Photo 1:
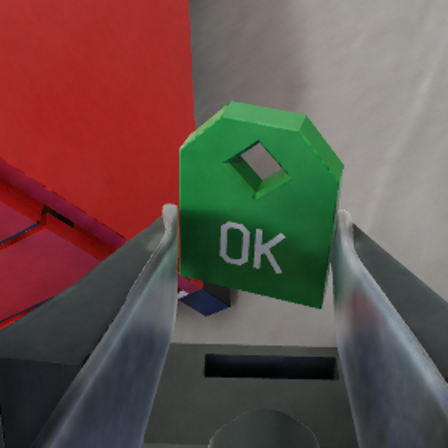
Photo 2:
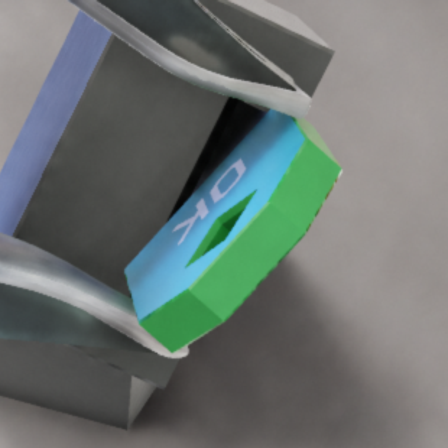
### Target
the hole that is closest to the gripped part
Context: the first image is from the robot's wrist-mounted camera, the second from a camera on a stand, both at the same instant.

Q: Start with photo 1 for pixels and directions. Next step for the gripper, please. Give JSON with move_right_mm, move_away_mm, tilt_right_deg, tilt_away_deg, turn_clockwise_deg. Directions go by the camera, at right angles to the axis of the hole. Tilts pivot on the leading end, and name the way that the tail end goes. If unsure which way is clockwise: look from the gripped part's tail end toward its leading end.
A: {"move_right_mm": 5.3, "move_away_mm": 5.5, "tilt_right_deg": -1, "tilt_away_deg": 5, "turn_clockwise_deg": -16}

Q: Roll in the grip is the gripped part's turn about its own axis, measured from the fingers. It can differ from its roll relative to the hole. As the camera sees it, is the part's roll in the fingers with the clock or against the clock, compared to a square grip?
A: with the clock
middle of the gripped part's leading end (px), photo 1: (252, 283)
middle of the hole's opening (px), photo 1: (271, 366)
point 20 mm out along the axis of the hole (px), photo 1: (276, 298)
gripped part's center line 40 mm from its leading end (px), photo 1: (264, 114)
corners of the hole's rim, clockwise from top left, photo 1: (205, 353), (336, 357), (339, 380), (203, 376)
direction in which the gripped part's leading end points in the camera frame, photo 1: [-0.06, 0.86, 0.51]
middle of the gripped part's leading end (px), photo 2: (218, 199)
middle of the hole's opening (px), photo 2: (201, 207)
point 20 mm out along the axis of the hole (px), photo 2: (224, 240)
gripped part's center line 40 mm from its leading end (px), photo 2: (246, 262)
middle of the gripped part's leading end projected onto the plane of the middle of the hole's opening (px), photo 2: (186, 155)
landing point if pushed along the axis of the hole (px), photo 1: (247, 383)

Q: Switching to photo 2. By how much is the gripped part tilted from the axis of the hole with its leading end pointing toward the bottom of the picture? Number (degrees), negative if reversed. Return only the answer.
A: 2

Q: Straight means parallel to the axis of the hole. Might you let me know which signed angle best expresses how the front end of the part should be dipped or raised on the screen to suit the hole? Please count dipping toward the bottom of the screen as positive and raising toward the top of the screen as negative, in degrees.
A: -2°
